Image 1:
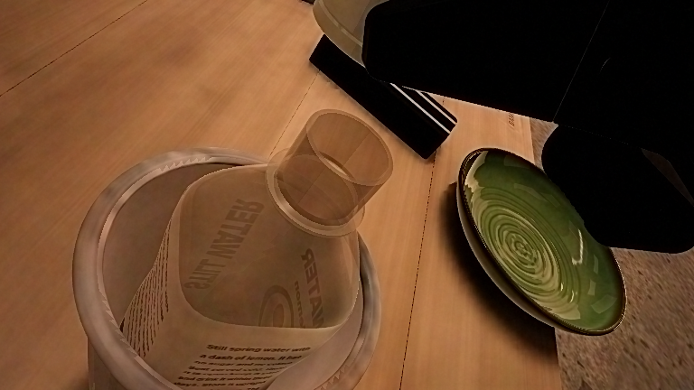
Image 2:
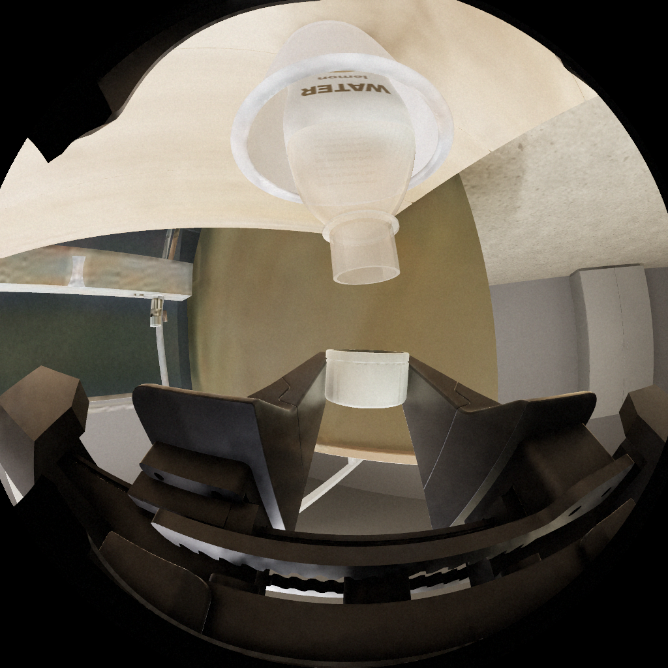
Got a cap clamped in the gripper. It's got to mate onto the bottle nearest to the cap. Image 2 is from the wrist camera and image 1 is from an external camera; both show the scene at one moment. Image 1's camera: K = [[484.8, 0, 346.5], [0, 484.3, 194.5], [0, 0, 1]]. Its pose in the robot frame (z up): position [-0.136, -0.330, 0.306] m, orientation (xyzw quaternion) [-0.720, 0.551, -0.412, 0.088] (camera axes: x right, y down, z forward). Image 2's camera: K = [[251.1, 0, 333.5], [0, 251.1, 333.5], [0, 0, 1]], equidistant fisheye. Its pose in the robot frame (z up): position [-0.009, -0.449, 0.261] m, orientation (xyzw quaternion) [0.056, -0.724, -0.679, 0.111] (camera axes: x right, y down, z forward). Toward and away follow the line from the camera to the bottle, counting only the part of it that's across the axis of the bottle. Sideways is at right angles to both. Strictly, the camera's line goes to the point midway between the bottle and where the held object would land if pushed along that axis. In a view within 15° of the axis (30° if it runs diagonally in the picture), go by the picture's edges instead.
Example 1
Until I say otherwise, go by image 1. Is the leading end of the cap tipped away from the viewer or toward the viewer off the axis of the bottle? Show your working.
Leading end at [383, 44]
10 mm back along its center line: [409, 0]
If it were straight, that would be at [411, 4]
The difference has a component of 1.6 px away from the viewer
At about 1.8 px/mm, that's 1.6 / 1.8 = 0.9 mm
Its tail end leans asin(0.9 / 10) = 5° that way, so its leading end points toward the viewer
Answer: toward
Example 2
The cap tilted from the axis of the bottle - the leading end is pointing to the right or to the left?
right
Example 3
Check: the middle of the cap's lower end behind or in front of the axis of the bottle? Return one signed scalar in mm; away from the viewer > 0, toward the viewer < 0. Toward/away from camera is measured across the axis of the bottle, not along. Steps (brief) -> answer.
Image 1: leading end at [383, 44], bottle at [351, 145]
Image 2: leading end at [367, 351], bottle at [366, 276]
Let g be the gap along the axis, d the offset away from image 1's camera, and s the offset to the right in image 1
s ≈ -7.6 mm
In image 1 it looks 20.3 mm out along the axis: 0.82 g + 0.58 d + 0.02 s = 20.3
In image 2 it looks 28.5 mm out along the axis: 0.96 g - 0.18 d - 0.2 s = 28.5
Solving: g = 27.4 mm, d = -3.5 mm
Answer: -3.5
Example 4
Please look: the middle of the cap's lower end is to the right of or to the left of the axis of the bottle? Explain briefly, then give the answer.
Leading end at [383, 44], bottle at [351, 145]
Gap along the axis ≈ 27.4 mm
Pushed straight on, it lands at [321, 133]
Its miss has a component of 31.2 px to the left
Scale that way ≈ 4.09 px/mm
Offset = 31.2 / 4.09 = 7.6 mm
Answer: left
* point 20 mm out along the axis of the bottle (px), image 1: [396, 87]
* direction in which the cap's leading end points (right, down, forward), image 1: [-0.45, 0.68, 0.58]
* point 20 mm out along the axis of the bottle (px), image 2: [372, 330]
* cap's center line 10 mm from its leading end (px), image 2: [366, 376]
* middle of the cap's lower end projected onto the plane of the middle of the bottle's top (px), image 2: [361, 282]
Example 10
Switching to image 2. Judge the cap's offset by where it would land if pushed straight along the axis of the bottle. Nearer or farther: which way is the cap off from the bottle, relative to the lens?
Farther
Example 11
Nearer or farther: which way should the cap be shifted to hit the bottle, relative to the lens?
Nearer
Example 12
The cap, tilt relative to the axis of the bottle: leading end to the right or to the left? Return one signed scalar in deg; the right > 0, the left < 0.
7
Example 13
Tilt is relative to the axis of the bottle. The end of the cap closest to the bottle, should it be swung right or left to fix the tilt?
It should be swung left.
